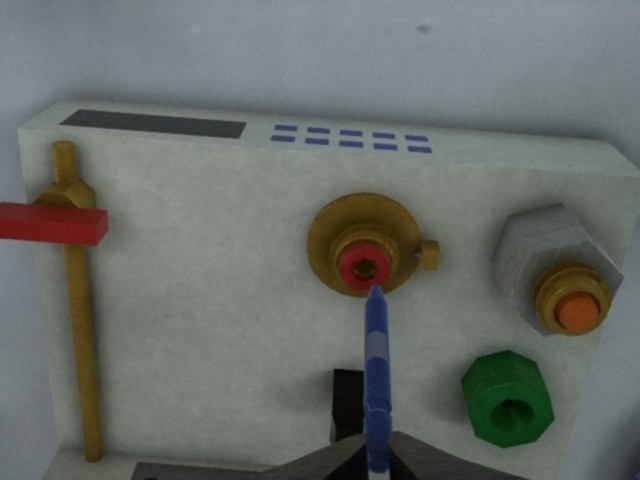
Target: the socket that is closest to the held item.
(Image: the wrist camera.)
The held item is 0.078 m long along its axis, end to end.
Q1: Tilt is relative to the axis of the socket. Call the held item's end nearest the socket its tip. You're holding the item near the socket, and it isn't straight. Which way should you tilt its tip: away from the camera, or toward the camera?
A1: away
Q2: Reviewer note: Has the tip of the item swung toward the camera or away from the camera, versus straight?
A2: The tip has swung 4.9° toward the camera.
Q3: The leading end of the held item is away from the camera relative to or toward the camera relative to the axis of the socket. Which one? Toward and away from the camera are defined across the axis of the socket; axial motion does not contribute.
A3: Away
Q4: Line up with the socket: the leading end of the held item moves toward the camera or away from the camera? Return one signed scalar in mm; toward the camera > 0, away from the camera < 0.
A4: 2
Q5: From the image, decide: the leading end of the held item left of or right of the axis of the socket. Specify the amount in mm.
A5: Right, 4 mm
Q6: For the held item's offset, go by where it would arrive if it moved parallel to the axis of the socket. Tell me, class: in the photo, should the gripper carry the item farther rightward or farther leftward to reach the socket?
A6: It should carry it farther leftward.
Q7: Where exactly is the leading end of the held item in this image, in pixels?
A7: (375, 287)
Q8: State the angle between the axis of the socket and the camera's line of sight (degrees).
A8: 28.6°
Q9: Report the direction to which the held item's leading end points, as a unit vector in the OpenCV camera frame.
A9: [0.06, -0.51, 0.86]
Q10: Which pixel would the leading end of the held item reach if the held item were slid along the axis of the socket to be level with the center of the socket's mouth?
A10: (375, 276)
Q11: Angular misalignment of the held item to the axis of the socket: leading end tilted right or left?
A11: Right
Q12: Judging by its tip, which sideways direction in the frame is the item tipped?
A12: Right
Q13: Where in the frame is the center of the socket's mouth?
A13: (364, 271)
